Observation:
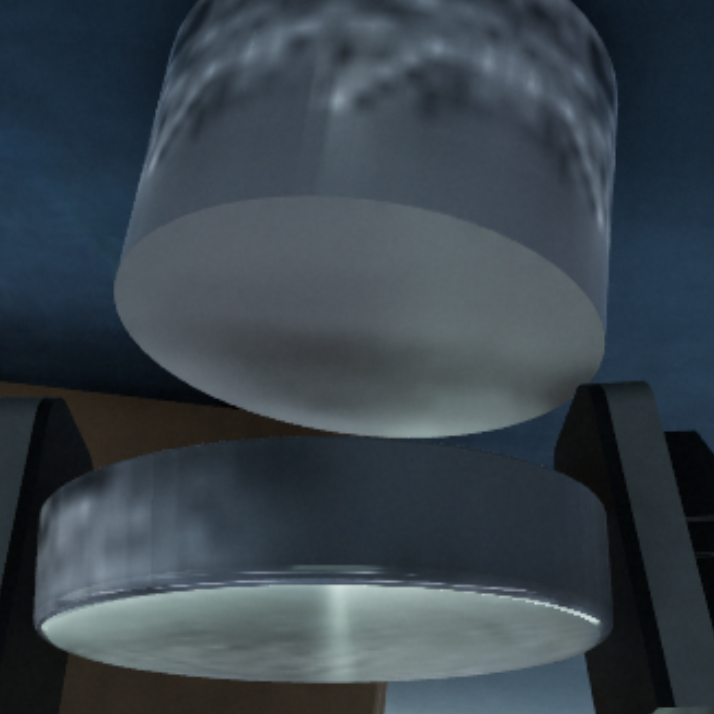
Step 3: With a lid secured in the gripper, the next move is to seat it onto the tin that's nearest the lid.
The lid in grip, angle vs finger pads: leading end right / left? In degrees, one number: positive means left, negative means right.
0
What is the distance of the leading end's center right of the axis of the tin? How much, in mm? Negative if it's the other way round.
0
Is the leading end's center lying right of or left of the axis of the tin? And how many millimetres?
0 mm
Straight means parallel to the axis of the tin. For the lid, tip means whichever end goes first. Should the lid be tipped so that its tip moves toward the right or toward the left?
Its tip should move toward the right.
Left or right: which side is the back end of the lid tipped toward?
Right
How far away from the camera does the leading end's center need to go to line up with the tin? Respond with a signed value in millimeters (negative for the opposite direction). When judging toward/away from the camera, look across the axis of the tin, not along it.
0
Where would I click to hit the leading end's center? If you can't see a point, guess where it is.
(317, 535)
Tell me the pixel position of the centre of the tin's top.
(350, 342)
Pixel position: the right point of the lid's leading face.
(593, 538)
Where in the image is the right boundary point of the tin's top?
(595, 377)
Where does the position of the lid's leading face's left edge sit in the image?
(45, 533)
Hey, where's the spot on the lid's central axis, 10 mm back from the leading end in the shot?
(318, 624)
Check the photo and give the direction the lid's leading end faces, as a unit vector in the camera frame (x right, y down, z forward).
[0.01, -0.94, 0.35]
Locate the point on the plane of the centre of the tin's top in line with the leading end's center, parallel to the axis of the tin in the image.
(347, 341)
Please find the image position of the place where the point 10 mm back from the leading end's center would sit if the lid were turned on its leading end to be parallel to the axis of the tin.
(304, 623)
